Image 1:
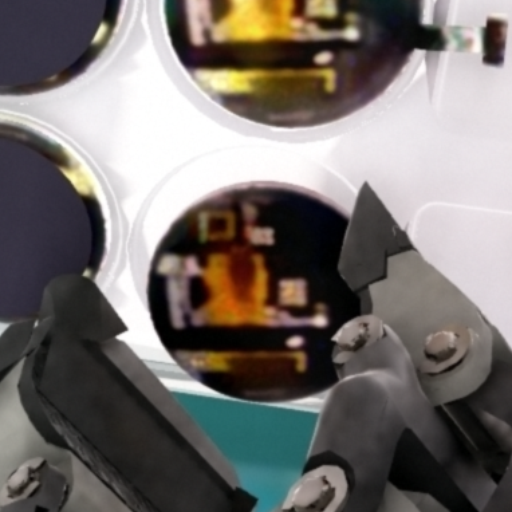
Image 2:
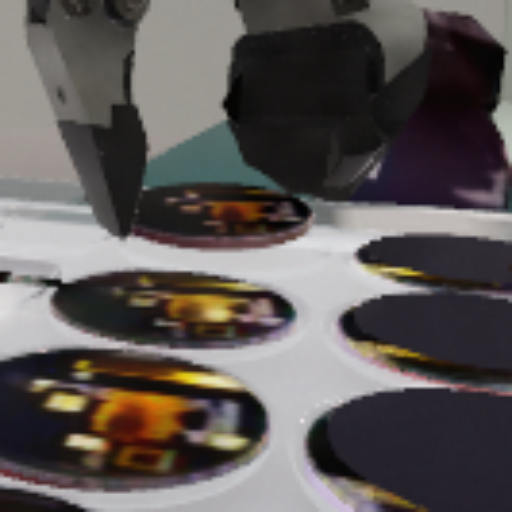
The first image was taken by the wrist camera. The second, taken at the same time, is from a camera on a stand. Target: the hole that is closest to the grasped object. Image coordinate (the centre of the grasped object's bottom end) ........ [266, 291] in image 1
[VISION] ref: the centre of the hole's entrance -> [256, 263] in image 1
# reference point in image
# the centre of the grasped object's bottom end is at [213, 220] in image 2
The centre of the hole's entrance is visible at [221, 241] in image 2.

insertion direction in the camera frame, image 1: [0.11, -0.40, 0.91]
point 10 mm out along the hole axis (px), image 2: [222, 199]
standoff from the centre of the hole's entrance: 0.42 cm
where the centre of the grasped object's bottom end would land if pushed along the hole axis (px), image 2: [213, 237]
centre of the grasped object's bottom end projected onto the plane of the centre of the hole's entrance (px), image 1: [268, 280]

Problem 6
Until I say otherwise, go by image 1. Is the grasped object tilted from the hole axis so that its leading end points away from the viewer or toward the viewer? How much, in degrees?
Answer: away, 5 deg

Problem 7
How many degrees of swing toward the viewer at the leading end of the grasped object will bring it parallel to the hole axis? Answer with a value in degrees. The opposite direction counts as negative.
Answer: 5

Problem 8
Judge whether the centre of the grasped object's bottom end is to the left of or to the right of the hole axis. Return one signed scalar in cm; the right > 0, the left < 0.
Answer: 0.27

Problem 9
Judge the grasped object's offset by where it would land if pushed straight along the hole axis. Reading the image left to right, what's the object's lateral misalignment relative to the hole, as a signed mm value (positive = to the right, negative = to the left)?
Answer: +2.7 mm

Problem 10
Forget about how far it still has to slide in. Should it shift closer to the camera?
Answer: Yes

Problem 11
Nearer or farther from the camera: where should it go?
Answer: nearer
